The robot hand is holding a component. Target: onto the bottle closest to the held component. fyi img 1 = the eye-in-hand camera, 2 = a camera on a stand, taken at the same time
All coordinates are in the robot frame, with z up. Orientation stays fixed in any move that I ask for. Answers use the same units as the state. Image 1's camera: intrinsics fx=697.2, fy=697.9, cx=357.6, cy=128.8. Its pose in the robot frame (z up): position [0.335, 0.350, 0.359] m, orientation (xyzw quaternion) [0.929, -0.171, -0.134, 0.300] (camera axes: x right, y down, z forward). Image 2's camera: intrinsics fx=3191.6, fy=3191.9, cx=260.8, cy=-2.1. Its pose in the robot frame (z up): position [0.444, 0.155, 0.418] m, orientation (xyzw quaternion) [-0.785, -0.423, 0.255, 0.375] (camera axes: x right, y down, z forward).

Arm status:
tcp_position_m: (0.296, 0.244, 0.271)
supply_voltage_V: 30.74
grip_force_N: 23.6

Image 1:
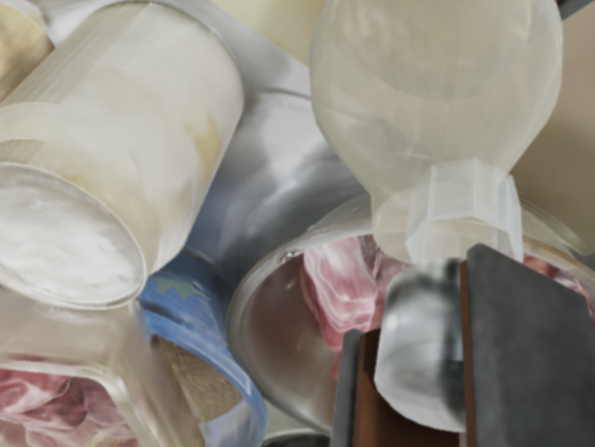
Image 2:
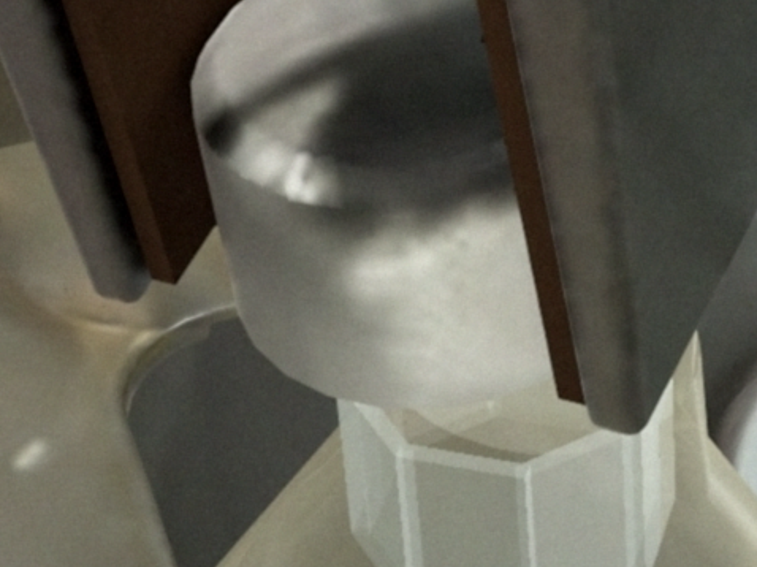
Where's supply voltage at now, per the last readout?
30.74 V
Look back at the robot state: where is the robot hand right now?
(0.296, 0.244, 0.271)
